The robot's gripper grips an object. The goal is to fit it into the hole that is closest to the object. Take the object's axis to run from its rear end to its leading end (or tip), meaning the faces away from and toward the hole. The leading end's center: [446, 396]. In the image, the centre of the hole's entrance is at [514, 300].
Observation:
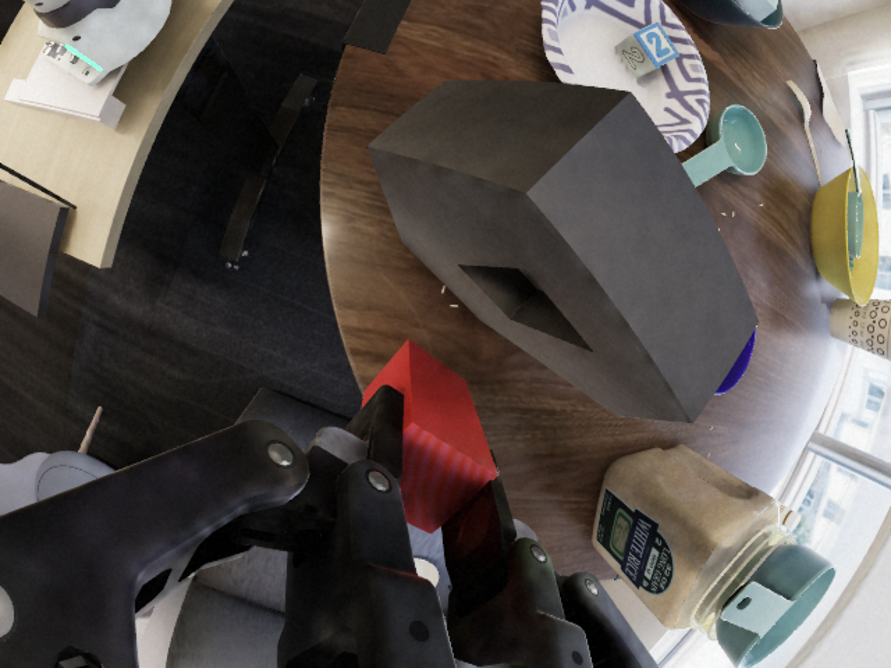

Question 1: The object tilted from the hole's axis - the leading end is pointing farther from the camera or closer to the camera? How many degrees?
closer, 12.4°

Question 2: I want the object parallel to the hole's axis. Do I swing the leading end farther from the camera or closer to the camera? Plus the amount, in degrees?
farther, 12.4°

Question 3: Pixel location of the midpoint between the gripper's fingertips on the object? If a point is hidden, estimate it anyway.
[422, 439]

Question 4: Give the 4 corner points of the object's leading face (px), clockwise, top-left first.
[408, 337], [466, 380], [499, 476], [412, 421]

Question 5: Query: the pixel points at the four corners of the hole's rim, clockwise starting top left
[457, 264], [523, 268], [594, 353], [509, 319]

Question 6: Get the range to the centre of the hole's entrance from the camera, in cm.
12.9 cm

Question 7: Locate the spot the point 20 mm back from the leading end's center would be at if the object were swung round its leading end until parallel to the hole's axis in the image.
[404, 440]

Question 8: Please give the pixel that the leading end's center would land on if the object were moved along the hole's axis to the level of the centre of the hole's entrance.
[526, 310]
